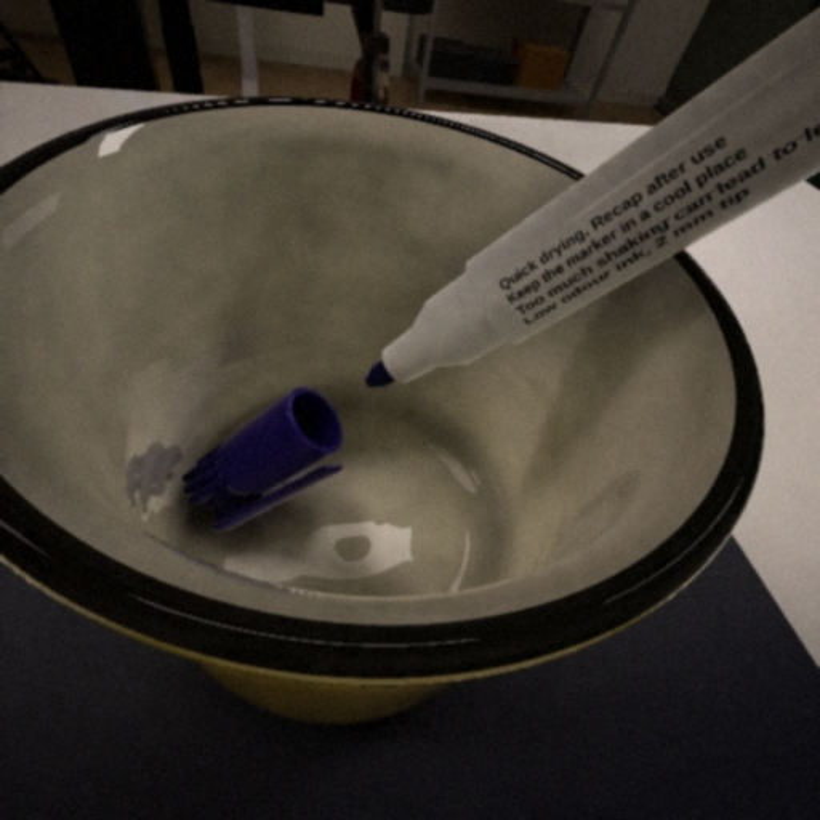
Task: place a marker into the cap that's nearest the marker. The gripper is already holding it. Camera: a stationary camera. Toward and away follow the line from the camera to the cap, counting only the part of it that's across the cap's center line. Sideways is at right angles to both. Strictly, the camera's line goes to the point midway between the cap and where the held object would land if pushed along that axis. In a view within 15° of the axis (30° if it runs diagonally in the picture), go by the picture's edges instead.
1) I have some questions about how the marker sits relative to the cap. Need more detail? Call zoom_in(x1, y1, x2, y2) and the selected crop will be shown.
zoom_in(170, 260, 510, 600)
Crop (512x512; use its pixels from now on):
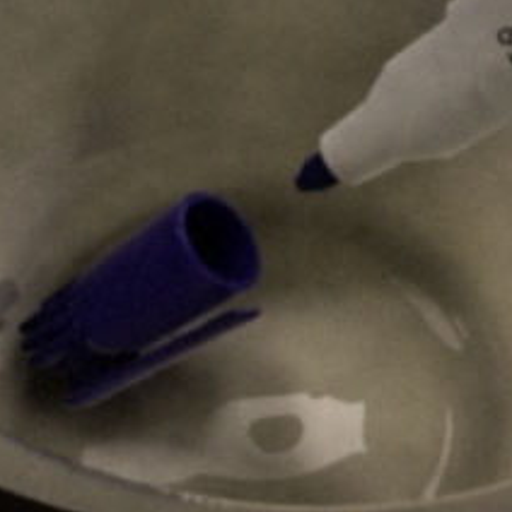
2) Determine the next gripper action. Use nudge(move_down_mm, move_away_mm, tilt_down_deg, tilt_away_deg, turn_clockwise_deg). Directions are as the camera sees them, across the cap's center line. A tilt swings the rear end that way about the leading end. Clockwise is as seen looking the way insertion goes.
nudge(0.4, 4.0, 0, 6, 0)
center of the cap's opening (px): (221, 240)
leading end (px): (297, 186)
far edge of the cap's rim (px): (244, 225)
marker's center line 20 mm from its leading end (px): (424, 105)
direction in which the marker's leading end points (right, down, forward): [-0.74, 0.42, 0.52]
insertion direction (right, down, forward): [-0.78, 0.46, 0.43]
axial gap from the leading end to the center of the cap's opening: 16.9 mm
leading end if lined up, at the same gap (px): (311, 181)
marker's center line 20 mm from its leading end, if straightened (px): (428, 101)
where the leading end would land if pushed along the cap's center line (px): (205, 246)
